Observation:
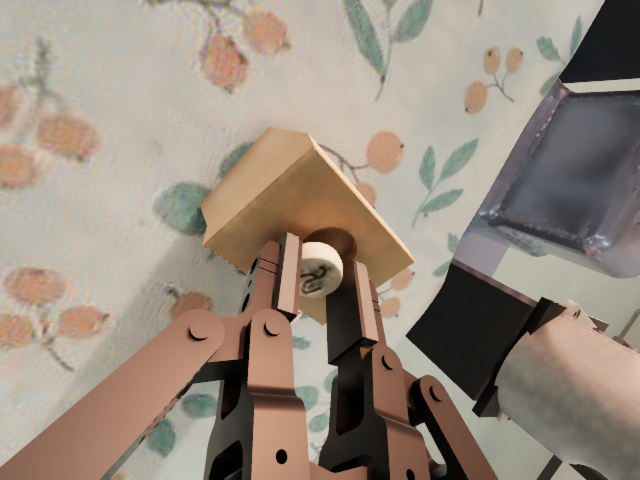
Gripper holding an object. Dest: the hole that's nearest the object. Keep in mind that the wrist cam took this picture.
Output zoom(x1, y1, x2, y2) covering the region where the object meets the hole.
zoom(230, 180, 380, 330)
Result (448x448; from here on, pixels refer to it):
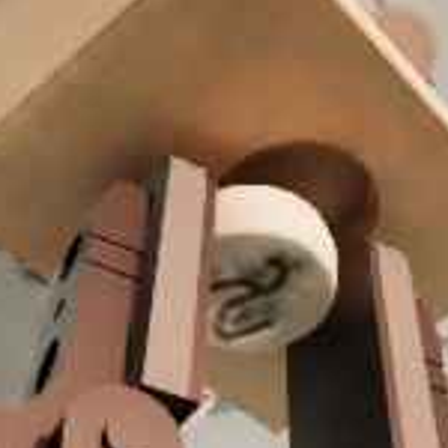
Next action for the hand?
Tilt the object's tail end 7.0° right, pivoting on its leading end. Shift the object 7.3 mm right and 1.6 mm away from the camera. Then slide it straight in.
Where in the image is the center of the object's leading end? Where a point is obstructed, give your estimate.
(248, 246)
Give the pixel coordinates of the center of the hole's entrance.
(291, 217)
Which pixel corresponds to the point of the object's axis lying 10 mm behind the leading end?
(250, 295)
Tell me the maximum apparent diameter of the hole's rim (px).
181 px
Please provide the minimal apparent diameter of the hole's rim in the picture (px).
140 px
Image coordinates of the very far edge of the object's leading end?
(265, 303)
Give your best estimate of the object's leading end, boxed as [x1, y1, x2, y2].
[166, 181, 329, 304]
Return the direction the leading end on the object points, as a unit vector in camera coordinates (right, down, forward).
[-0.05, -0.60, 0.80]
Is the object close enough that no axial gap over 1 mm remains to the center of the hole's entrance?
No
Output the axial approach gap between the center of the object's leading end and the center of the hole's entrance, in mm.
5.6 mm
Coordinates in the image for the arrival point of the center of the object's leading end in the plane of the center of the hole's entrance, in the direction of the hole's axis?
(242, 222)
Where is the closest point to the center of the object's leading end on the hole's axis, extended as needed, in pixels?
(299, 240)
